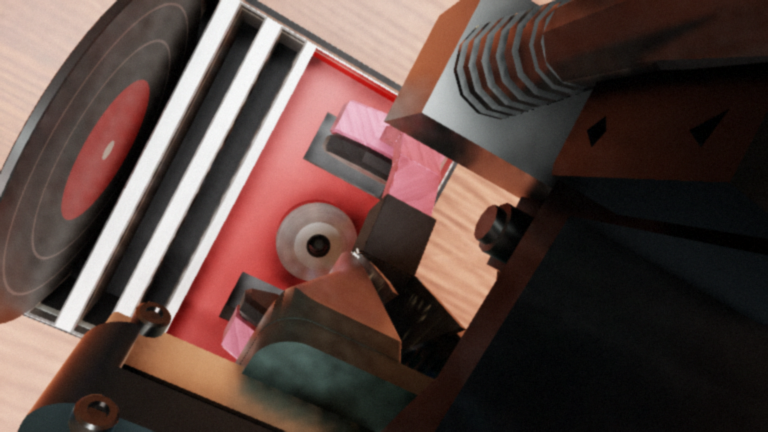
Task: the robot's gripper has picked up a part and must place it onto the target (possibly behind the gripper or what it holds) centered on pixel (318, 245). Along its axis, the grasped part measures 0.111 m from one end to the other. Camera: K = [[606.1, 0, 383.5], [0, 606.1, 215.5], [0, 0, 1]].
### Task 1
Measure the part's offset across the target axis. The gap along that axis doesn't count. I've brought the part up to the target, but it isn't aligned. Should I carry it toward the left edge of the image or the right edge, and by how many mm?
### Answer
The left edge, 3.3 mm
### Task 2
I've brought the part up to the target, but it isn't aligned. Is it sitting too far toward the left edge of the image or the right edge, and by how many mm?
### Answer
The right edge, 3.3 mm
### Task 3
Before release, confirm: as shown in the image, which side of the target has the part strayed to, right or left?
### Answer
Right
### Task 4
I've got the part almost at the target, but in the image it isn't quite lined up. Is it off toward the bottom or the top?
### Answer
top
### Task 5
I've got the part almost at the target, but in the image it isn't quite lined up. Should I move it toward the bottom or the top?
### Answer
bottom
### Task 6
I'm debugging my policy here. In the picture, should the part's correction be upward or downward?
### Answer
Downward
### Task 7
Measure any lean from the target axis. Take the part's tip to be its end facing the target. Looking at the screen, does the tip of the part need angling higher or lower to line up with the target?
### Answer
Higher
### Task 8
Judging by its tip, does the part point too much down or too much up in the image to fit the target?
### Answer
down
